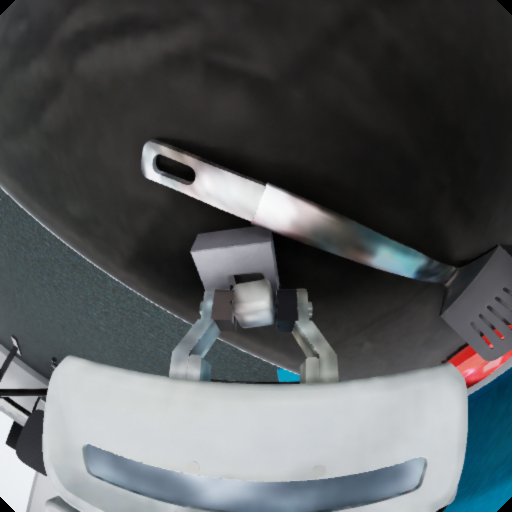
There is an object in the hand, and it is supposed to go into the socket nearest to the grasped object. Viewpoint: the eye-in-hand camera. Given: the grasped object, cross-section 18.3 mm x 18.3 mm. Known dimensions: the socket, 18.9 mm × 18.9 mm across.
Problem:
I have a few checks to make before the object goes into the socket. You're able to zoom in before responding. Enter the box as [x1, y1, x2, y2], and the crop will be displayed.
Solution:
[180, 240, 280, 340]
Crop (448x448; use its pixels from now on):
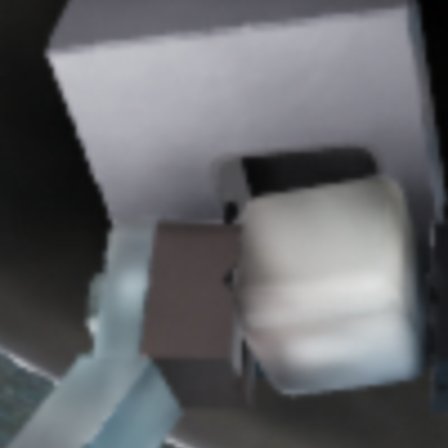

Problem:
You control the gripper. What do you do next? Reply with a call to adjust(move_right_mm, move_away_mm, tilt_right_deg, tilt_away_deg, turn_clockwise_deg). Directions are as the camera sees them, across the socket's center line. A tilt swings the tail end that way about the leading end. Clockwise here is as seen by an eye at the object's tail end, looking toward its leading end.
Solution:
adjust(-3.9, 2.2, -1, -4, 6)

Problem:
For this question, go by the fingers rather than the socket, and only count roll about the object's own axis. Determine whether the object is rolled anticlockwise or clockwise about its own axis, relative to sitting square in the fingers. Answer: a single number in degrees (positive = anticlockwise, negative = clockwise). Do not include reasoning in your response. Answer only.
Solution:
+14

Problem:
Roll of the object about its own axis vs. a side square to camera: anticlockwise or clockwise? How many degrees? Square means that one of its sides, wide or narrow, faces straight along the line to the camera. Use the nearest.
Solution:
18 deg anticlockwise
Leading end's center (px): (338, 226)
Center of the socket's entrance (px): (306, 211)
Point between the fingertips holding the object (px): (342, 240)
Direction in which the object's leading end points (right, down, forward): [0.03, -0.64, 0.77]

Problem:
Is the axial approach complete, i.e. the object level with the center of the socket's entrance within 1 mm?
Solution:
No
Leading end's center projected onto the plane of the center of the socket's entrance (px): (339, 201)
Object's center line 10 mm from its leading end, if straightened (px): (334, 289)
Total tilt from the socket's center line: 4 deg
